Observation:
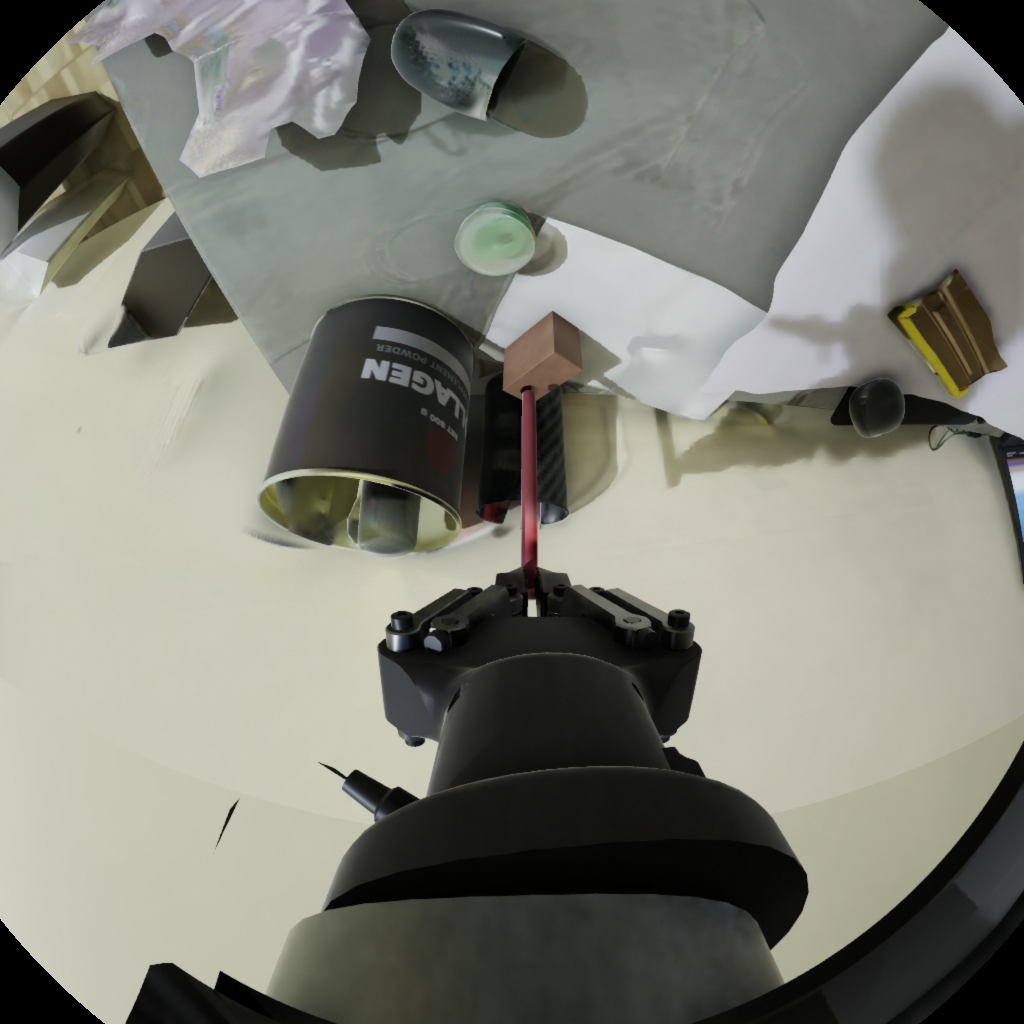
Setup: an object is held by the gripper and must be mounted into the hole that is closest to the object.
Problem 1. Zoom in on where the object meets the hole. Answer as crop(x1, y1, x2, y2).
crop(450, 350, 570, 470)
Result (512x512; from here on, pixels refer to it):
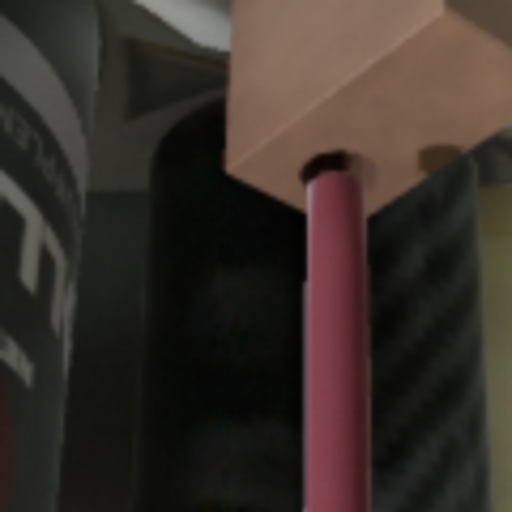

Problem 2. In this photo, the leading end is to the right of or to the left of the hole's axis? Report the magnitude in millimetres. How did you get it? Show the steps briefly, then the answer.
Leading end at (336, 185), hole at (340, 176)
Gap along the axis ≈ 17.1 mm
Pushed straight in, it lands at (336, 98)
Its miss has a component of 3.6 px to the left
Scale that way ≈ 6.34 px/mm
Offset = 3.6 / 6.34 = 0.6 mm
So: Left, 0.6 mm

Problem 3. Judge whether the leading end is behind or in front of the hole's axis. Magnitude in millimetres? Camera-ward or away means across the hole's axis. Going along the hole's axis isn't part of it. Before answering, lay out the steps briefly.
Leading end at (336, 185), hole at (340, 176)
Gap along the axis ≈ 17.1 mm
Pushed straight in, it lands at (336, 98)
Its miss has a component of 77.1 px toward the viewer
Scale that way ≈ 3.99 px/mm
Offset = 77.1 / 3.99 = 19.3 mm
So: In front, 19.3 mm

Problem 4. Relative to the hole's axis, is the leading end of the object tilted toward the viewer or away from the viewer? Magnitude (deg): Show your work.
If it were straight, the object would be seen about 52° from end-on
It's seen about 51° from end-on
Its back end leans 52 - 51 = 1° toward the viewer, so its leading end points away from the viewer
So: Away, 1°

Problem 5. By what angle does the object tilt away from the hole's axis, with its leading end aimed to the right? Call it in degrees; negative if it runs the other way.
-1

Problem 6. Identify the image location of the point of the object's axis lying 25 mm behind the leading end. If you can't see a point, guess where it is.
(337, 321)

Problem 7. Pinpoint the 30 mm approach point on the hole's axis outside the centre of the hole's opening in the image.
(339, 328)

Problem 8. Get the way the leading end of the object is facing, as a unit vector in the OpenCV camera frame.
[0.01, -0.91, 0.41]

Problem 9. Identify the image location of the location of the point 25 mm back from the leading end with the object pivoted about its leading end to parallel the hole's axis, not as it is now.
(335, 322)
